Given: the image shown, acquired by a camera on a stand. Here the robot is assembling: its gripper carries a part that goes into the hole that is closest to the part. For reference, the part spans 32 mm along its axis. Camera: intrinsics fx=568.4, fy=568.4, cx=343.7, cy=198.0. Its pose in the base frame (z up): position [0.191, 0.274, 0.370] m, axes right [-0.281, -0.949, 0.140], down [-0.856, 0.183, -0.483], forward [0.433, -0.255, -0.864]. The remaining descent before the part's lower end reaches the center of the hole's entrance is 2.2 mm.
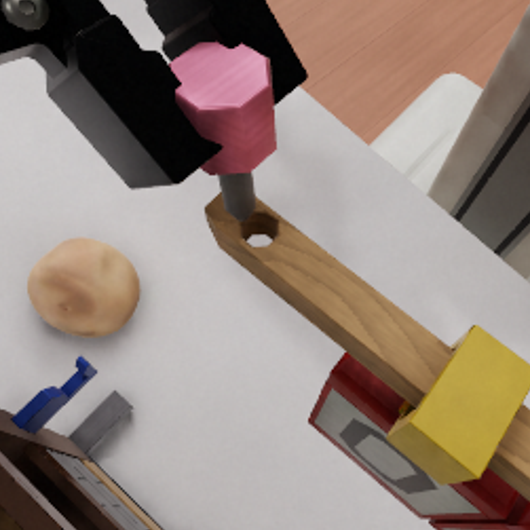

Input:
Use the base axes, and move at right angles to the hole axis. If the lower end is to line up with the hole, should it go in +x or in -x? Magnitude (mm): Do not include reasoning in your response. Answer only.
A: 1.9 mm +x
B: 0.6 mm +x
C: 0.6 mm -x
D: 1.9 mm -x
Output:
D
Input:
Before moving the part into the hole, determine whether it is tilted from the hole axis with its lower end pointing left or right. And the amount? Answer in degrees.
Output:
Right, 5°
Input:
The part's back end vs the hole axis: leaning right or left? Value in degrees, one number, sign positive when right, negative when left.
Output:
-5
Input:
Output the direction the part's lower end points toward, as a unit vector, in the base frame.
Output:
[-0.14, -0.05, -0.99]
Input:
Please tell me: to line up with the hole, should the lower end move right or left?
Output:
Right
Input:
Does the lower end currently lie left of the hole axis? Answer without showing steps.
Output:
Yes
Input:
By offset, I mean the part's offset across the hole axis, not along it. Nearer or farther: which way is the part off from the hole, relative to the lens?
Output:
Farther
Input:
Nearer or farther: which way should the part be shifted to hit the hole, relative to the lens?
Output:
Nearer
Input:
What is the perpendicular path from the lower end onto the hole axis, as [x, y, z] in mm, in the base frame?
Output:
[-1.9, -2.5, 0.0]
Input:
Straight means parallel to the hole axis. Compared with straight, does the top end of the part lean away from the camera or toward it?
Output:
away
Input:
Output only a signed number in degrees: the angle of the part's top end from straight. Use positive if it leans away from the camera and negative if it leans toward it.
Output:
7
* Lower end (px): [242, 216]
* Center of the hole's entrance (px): [259, 229]
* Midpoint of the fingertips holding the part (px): [227, 141]
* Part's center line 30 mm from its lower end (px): [220, 83]
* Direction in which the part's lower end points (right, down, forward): [-0.05, 0.59, 0.81]
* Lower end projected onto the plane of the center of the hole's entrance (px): [242, 222]
